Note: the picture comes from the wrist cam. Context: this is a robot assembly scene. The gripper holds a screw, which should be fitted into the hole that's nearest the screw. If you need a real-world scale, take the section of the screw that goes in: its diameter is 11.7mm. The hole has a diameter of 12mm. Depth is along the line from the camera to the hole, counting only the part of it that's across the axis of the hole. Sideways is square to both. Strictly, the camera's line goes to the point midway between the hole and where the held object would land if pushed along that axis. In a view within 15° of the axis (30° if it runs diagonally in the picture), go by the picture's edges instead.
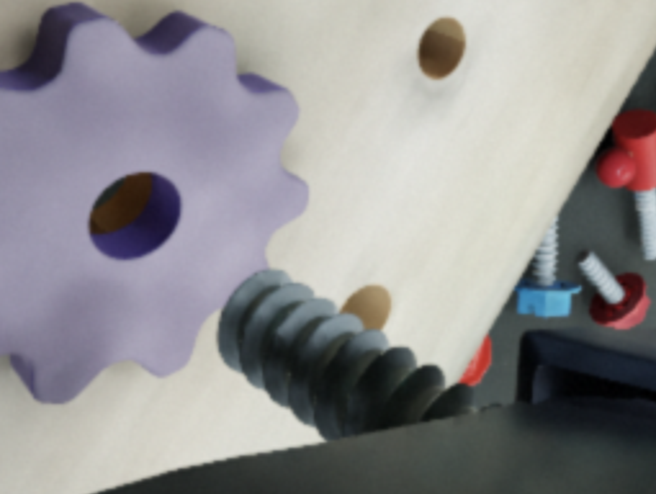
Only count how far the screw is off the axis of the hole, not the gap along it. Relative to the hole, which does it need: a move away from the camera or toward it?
toward
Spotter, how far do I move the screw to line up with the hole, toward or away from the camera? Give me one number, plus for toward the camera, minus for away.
+3.1 mm
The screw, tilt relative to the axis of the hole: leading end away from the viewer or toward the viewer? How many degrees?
toward, 3.1°
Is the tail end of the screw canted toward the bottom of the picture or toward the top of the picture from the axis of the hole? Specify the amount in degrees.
up, 3.9°
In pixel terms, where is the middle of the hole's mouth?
[137, 216]
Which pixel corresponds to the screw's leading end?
[252, 308]
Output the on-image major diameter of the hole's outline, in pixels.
99 px
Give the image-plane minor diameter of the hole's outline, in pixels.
79 px
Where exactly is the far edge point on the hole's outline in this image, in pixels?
[166, 241]
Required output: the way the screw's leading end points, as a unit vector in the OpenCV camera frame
[-0.76, -0.29, 0.58]
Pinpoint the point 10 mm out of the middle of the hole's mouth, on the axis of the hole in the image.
[173, 247]
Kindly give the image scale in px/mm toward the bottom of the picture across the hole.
8.2
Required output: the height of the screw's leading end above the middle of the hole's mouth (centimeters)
2.44 cm
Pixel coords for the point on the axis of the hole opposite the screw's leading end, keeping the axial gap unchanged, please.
[233, 298]
